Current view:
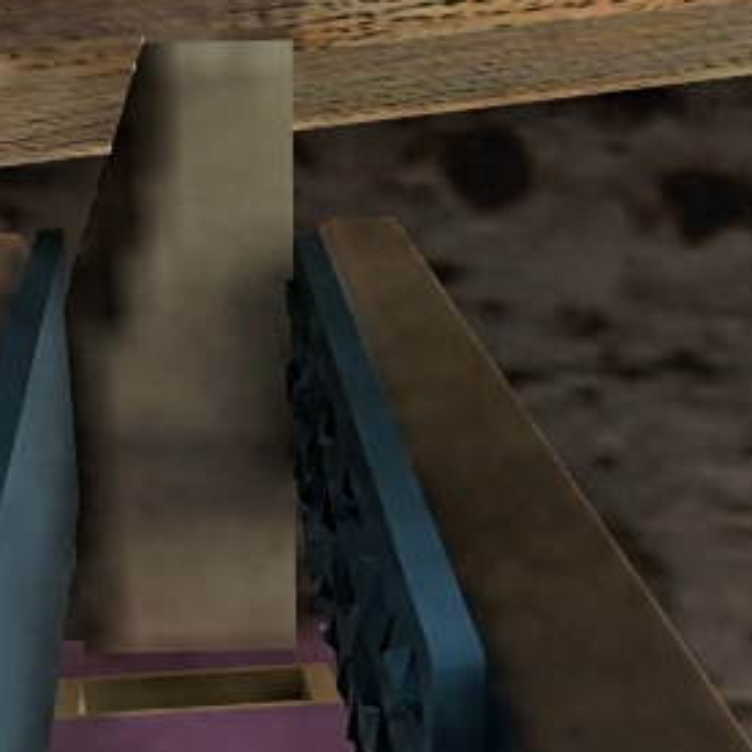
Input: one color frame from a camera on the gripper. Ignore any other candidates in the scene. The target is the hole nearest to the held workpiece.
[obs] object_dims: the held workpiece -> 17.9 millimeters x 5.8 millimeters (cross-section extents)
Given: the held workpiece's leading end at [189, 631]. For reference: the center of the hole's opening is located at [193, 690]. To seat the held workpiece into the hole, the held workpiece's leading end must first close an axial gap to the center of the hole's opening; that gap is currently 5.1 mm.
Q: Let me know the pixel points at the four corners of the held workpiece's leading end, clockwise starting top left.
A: [88, 614], [290, 609], [295, 649], [83, 654]
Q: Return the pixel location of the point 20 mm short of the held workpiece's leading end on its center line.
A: [180, 424]
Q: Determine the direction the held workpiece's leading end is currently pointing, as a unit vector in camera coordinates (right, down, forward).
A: [0.05, 0.89, 0.46]
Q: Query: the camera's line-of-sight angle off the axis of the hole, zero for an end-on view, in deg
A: 68
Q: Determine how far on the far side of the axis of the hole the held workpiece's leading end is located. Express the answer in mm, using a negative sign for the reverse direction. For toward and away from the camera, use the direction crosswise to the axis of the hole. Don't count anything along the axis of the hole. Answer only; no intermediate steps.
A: 0.7
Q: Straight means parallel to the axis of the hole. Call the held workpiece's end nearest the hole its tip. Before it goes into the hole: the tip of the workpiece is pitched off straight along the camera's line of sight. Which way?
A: Away from the lens
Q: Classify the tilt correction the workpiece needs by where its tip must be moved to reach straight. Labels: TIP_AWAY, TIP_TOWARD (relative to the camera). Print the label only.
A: TIP_TOWARD
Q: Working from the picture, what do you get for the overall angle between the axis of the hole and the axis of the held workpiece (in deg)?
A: 17
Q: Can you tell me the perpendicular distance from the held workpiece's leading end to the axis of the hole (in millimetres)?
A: 0.7
